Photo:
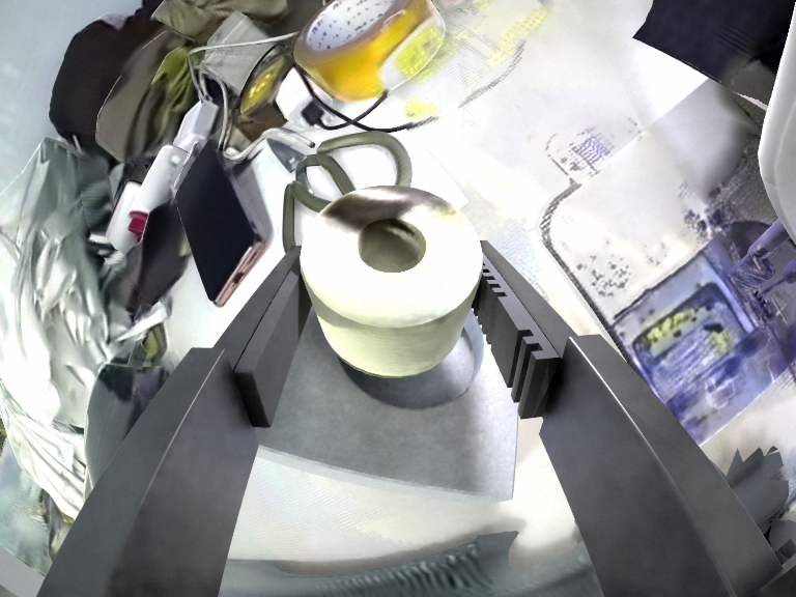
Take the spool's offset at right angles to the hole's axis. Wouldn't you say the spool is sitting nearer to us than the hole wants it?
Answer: No
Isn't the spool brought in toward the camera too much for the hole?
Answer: No
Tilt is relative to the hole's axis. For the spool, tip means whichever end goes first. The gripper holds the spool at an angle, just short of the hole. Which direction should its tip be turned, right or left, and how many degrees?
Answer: Left, 4.9 degrees
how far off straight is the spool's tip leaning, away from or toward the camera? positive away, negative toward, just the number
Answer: +4.7°
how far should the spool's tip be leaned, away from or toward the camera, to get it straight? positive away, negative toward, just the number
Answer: -4.7°
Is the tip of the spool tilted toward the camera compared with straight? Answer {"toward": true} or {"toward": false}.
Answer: {"toward": false}
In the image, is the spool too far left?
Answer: Yes
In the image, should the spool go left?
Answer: No
